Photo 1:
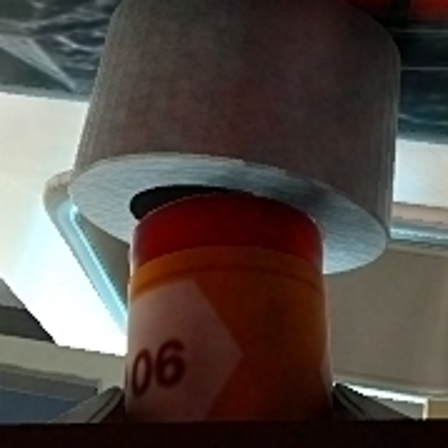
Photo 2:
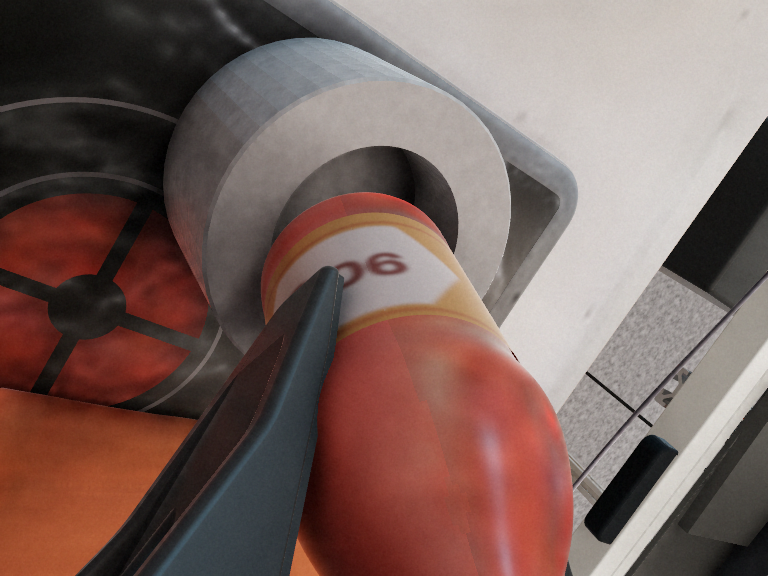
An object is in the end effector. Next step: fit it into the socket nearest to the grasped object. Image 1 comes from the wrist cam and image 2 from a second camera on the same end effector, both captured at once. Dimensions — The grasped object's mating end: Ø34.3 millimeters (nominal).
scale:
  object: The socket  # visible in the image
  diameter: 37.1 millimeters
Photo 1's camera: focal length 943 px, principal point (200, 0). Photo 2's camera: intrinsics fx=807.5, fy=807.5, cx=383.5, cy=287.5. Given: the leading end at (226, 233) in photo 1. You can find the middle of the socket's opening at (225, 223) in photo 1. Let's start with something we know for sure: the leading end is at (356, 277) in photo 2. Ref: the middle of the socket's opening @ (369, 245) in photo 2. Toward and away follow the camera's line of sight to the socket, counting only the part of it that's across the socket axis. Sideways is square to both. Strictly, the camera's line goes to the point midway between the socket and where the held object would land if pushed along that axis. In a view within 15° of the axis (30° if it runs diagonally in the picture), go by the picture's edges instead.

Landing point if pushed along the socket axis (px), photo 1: (229, 213)
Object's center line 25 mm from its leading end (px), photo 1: (228, 373)
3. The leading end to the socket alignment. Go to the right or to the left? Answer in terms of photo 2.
Right
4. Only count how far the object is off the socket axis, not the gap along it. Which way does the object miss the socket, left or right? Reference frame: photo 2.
left
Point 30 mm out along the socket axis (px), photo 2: (445, 321)
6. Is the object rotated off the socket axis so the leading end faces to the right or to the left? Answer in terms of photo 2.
Right
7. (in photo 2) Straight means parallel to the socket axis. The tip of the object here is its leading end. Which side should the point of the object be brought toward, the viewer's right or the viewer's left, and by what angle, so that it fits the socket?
The viewer's left, 10°
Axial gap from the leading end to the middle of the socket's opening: 3.7 mm
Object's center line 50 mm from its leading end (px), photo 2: (421, 460)
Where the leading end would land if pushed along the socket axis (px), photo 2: (349, 269)
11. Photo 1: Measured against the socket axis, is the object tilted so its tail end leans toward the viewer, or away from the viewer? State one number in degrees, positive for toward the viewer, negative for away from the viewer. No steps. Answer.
9
